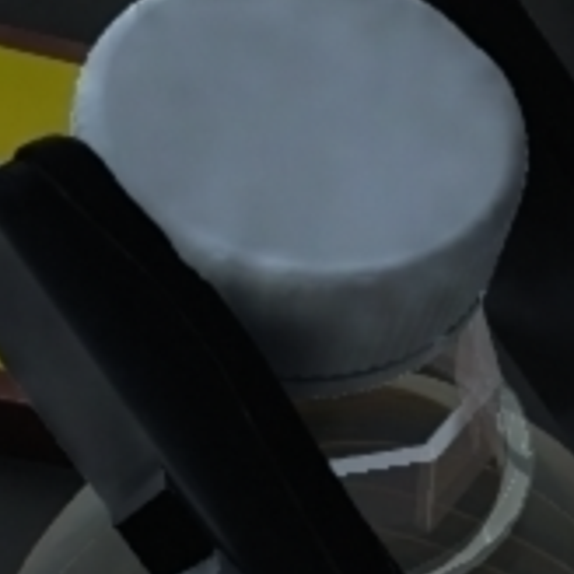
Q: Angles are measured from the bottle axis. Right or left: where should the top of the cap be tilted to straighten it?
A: left
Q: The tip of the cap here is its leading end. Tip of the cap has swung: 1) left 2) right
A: 1
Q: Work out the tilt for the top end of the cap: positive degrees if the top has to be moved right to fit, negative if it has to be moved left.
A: -7°
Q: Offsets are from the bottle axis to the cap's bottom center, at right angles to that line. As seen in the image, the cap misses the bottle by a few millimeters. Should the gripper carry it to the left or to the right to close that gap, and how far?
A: To the right, 4.0 mm
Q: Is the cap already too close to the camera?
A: No
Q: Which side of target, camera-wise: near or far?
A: Far.
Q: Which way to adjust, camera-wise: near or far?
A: Near.
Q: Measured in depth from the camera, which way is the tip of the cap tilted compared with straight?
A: Away from the camera
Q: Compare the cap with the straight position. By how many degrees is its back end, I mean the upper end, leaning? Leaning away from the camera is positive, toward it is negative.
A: -8°
